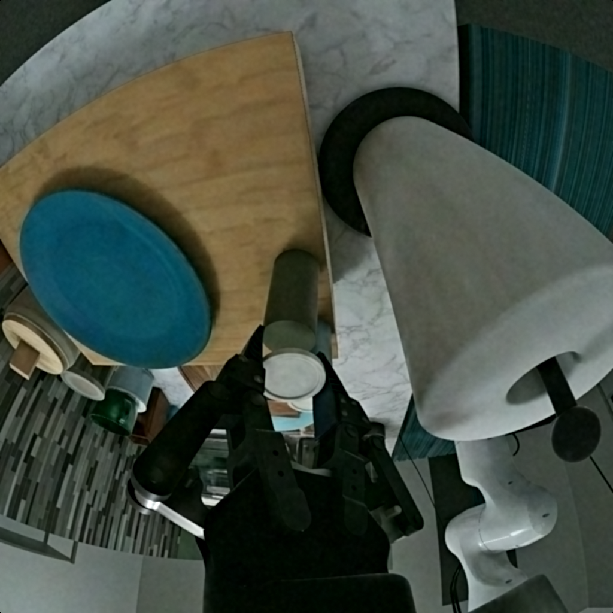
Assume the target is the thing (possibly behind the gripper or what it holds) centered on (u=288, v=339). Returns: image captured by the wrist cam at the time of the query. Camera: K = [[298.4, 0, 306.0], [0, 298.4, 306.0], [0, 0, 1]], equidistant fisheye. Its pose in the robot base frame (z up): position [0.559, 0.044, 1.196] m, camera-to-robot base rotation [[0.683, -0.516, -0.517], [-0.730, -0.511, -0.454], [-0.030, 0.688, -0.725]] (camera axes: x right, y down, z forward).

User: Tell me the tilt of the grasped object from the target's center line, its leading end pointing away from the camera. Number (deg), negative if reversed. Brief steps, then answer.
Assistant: Leading end at [289, 374]
10 mm back along its center line: [290, 385]
If it were straight, that would be at [288, 388]
The difference has a component of 2.0 px towards the camera
At about 0.87 px/mm, that's 2.0 / 0.87 = 2.3 mm
Its tail end leans asin(2.3 / 10) = 13° that way, so its leading end points away from the camera
Answer: 13
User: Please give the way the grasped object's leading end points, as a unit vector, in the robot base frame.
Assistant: [-0.23, -0.08, -0.97]
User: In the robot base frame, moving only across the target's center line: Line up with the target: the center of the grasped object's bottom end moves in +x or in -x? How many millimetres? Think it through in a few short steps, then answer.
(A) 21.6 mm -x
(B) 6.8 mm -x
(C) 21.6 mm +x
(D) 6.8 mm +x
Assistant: Move right ≈ -2.8 mm, along [0.61, -0.79, 0.00]
Move away from the camera ≈ 6.4 mm, along [-0.79, -0.61, 0.00]
x: -2.8 × 0.61 + 6.4 × -0.79 = -6.8 mm
Answer: B
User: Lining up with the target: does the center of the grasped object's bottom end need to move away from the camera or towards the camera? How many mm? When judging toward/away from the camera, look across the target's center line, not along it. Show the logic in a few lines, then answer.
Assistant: Leading end at [289, 374], target at [288, 339]
Gap along the axis ≈ 32.5 mm
Pushed straight on, it lands at [293, 333]
Its miss has a component of 6.1 px towards the camera
Scale that way ≈ 0.95 px/mm
Offset = 6.1 / 0.95 = 6.4 mm
Answer: away, 6.4 mm
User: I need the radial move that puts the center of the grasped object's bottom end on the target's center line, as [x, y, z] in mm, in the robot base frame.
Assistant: [-6.8, -1.7, 0.0]
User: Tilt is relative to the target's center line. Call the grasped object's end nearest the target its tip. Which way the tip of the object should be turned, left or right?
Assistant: It should be turned to the right.
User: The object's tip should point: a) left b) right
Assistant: b
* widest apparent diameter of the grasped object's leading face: 69 px
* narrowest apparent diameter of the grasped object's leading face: 49 px
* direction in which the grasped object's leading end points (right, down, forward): [-0.06, -0.51, 0.86]
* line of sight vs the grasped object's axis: 44°
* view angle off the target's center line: 50°
